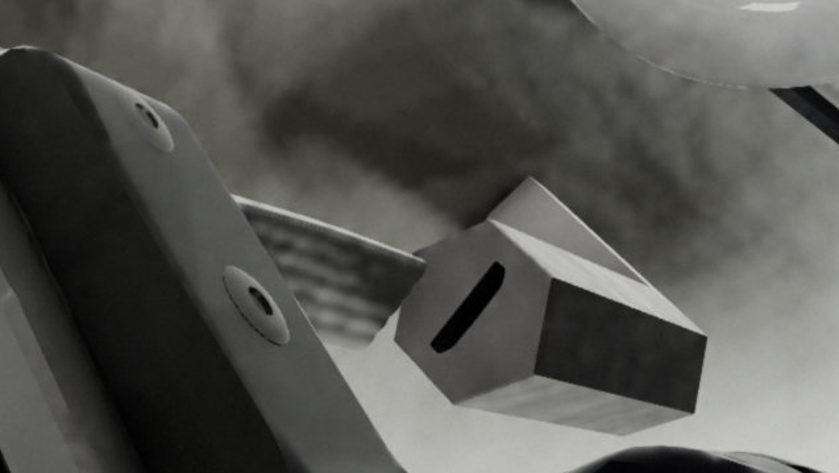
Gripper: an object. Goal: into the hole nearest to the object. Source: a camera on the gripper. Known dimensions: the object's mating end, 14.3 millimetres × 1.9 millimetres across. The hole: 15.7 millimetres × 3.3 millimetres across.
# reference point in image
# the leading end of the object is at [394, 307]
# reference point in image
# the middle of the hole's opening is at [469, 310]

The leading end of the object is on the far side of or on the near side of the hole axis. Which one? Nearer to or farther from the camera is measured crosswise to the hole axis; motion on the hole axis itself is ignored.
Near side
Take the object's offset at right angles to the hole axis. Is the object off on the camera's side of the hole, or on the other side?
the camera's side
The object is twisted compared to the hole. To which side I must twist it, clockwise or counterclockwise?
Clockwise
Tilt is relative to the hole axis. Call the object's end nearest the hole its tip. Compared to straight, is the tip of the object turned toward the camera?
No
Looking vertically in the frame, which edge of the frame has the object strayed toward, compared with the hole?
The bottom edge
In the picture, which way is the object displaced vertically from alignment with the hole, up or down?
Down
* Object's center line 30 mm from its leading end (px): [288, 273]
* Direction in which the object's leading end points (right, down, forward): [0.47, 0.26, 0.84]
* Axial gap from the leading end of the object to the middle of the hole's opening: 21.3 mm
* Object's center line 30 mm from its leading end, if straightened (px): [250, 266]
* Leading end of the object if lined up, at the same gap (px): [389, 285]
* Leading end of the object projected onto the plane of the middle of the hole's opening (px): [474, 329]
